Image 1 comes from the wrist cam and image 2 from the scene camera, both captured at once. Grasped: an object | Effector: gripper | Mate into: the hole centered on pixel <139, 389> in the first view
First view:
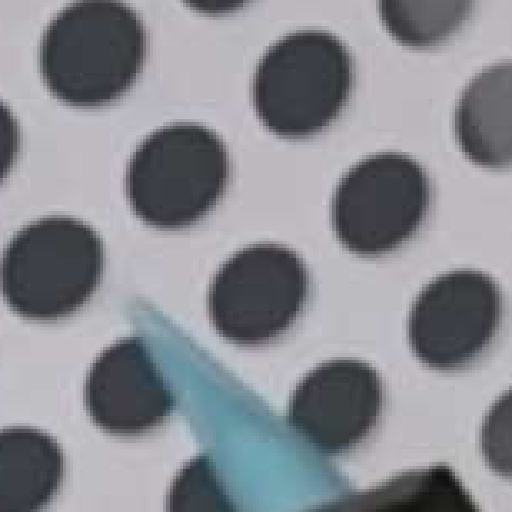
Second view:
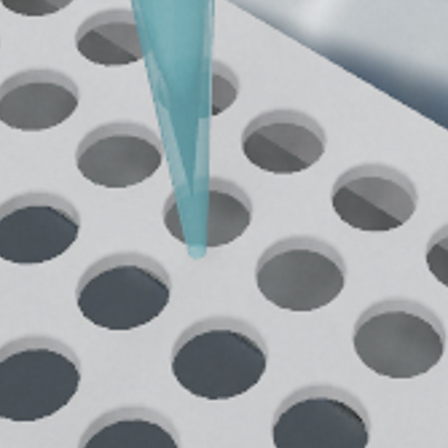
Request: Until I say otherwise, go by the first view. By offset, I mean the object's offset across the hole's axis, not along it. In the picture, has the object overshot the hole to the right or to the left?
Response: It has overshot to the left.

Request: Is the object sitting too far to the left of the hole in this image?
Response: Yes

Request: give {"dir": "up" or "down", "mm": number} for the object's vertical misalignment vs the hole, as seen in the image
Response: {"dir": "up", "mm": 6.5}

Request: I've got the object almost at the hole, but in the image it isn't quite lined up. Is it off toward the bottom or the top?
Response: top

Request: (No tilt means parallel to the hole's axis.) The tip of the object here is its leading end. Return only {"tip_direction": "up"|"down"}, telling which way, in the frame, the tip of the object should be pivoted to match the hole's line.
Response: {"tip_direction": "down"}
